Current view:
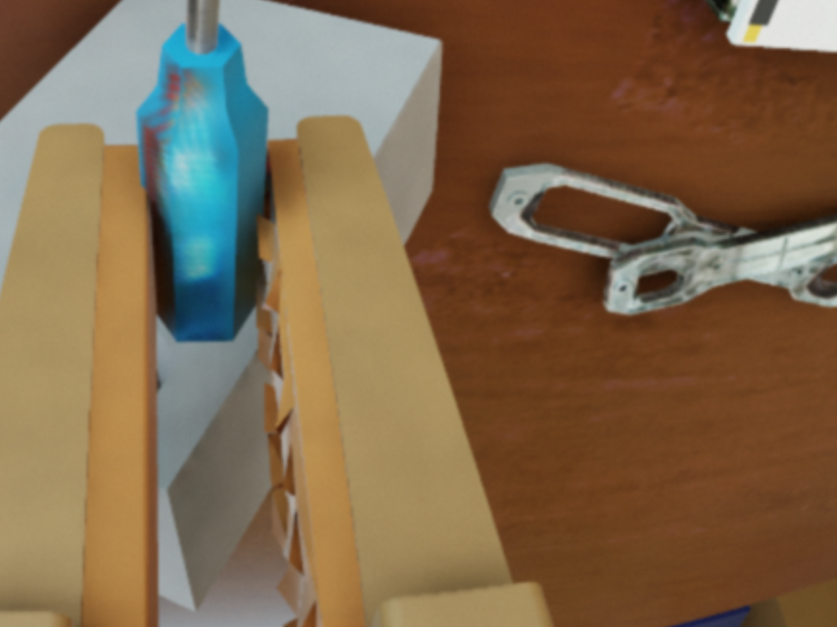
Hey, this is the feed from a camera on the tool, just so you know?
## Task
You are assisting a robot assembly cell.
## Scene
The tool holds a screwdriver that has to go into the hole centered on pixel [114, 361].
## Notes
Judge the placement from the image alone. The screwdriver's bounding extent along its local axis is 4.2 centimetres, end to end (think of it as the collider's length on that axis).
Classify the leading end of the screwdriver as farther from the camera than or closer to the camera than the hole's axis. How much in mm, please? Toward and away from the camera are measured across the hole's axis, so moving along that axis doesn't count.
Closer, 11.0 mm
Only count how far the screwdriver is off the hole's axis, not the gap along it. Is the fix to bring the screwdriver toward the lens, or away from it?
Away from the lens, 11.0 mm.
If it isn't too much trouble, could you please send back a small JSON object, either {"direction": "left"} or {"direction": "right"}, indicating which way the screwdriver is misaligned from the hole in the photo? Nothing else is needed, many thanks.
{"direction": "right"}
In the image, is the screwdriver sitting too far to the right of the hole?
Yes
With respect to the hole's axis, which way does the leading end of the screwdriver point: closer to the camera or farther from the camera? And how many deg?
Farther, 4 deg
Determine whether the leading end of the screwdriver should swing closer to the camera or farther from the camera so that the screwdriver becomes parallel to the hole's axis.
Closer
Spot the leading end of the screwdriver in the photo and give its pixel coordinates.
[203, 309]
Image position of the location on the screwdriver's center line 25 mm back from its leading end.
[201, 42]
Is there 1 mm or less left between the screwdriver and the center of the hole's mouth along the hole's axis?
No
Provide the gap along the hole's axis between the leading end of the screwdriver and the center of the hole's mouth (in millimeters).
18.4 mm
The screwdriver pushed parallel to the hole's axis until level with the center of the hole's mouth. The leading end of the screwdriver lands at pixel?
[222, 443]
